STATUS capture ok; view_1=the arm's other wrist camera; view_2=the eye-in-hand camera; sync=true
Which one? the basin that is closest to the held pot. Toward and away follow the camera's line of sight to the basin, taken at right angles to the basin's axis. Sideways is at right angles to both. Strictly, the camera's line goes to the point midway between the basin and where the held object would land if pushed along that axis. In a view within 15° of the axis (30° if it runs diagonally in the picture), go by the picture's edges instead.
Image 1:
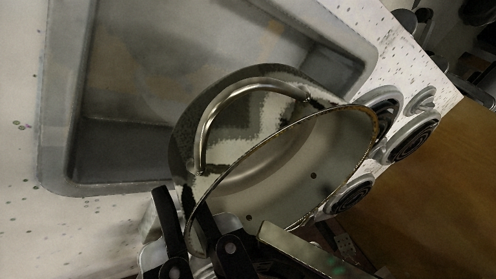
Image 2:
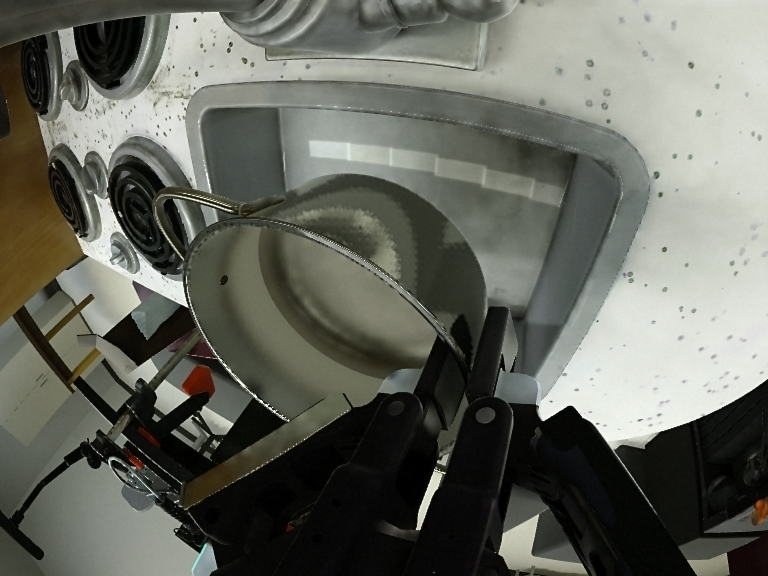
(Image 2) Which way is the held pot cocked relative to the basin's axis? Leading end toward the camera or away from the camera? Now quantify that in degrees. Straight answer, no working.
Toward, 1 degree
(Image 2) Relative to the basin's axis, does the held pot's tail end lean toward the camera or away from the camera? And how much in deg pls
Away, 1 degree
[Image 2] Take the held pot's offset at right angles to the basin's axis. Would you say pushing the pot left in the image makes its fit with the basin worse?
No
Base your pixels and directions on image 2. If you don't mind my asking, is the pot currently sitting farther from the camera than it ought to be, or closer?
closer
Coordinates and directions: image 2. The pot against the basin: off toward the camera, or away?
toward the camera
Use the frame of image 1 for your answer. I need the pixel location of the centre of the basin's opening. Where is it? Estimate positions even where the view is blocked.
(245, 114)
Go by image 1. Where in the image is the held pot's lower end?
(243, 130)
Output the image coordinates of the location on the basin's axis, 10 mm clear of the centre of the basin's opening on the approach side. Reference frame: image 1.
(250, 122)
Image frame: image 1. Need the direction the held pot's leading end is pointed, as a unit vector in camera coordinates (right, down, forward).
[-0.48, -0.65, 0.59]
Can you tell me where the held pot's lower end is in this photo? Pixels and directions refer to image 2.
(371, 279)
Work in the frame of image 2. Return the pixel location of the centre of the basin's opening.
(365, 258)
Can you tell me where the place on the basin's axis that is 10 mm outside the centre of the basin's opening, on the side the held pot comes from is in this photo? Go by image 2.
(357, 268)
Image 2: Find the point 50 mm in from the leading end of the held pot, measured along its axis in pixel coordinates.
(321, 351)
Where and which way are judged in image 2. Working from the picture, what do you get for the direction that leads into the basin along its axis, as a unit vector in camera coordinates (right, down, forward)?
[0.37, -0.59, 0.72]
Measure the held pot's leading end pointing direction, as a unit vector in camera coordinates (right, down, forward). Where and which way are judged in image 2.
[0.38, -0.59, 0.71]
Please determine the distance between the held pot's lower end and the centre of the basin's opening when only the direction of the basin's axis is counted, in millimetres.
18.5 mm
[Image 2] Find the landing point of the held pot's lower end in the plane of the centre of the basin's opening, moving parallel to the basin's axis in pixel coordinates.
(385, 260)
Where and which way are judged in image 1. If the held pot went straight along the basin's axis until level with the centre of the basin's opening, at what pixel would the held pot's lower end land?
(232, 115)
